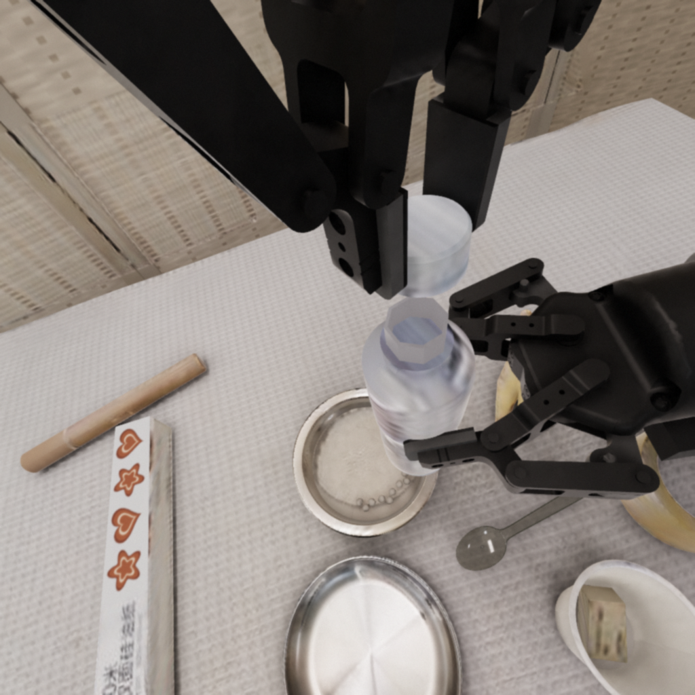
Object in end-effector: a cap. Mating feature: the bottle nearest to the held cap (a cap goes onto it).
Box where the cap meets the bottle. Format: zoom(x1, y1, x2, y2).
zoom(320, 190, 550, 420)
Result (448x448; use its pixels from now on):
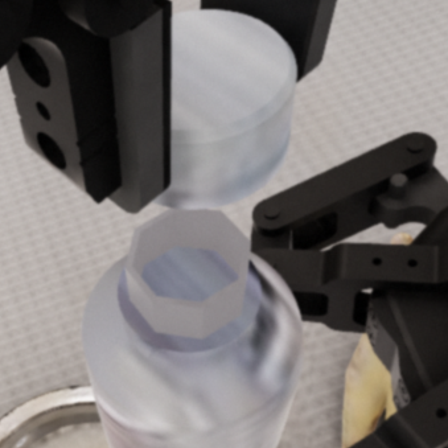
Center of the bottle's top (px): (188, 254)
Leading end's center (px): (197, 142)
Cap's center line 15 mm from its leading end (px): (194, 74)
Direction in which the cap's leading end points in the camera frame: [0.19, 0.55, 0.81]
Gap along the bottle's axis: 26 mm
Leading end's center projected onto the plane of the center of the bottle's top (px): (195, 228)
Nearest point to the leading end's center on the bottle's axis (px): (188, 171)
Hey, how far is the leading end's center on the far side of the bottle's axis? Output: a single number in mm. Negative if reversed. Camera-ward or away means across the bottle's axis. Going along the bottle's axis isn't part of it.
7
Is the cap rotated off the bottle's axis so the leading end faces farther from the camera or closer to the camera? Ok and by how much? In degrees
Closer, 3 degrees
